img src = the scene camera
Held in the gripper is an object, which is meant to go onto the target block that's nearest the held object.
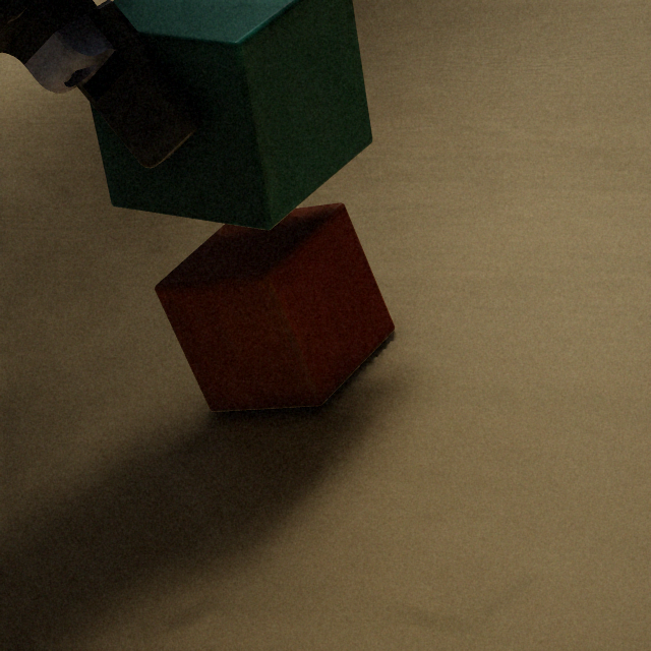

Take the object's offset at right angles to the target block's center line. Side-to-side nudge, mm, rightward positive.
-6.0 mm

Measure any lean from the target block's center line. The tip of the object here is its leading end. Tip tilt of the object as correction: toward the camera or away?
As correction, the tip should be tilted 9° toward the camera.

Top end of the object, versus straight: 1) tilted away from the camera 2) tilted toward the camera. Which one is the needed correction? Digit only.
1

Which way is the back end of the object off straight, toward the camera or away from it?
Toward the camera, by 9°.

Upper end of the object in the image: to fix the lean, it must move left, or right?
left

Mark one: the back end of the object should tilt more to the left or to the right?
left

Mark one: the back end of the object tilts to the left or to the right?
right

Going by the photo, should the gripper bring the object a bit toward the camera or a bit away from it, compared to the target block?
A bit away from the camera, 4.0 mm.

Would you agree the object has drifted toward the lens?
Yes

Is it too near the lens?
Yes
